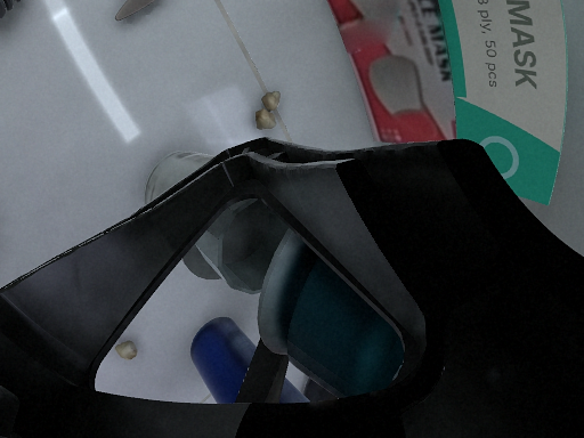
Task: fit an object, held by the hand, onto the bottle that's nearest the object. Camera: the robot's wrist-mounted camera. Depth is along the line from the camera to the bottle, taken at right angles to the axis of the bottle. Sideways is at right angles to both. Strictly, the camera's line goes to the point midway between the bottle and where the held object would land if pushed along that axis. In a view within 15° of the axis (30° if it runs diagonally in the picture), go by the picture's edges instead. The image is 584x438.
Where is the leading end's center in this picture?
(331, 271)
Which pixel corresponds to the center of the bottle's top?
(267, 246)
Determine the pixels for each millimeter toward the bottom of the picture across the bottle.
3.5
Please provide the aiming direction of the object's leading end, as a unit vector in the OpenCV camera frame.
[-0.62, -0.26, 0.74]
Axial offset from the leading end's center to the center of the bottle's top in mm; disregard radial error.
25 mm
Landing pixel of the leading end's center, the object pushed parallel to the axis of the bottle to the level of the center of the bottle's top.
(268, 235)
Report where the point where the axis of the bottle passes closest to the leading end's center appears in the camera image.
(328, 284)
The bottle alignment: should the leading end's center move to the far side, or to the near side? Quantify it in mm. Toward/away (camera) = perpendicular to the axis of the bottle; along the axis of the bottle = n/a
2 mm to the far side
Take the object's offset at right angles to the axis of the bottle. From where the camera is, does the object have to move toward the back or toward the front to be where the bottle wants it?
back
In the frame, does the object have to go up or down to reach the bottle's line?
It has to go down in the frame.
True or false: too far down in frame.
False
